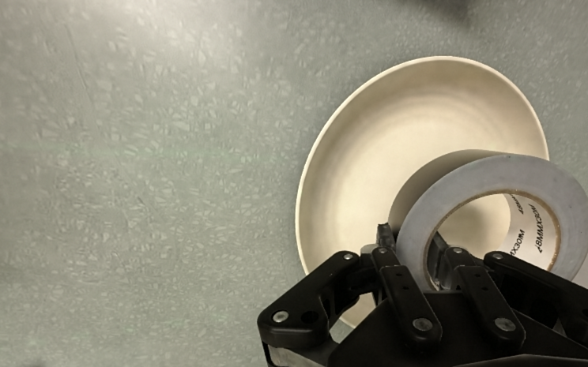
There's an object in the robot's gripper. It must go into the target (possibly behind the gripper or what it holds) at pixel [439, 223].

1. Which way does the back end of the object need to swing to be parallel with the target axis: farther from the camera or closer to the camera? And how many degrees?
farther, 14 degrees
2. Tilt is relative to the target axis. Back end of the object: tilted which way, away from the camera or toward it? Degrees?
Toward the camera, 14°
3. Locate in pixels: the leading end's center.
[460, 227]
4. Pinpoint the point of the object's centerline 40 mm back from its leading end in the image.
[482, 249]
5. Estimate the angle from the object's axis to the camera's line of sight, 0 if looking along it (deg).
29 degrees
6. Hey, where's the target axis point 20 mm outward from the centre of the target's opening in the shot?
[453, 228]
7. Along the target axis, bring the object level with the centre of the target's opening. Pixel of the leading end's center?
[440, 219]
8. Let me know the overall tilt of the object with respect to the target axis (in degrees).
18 degrees
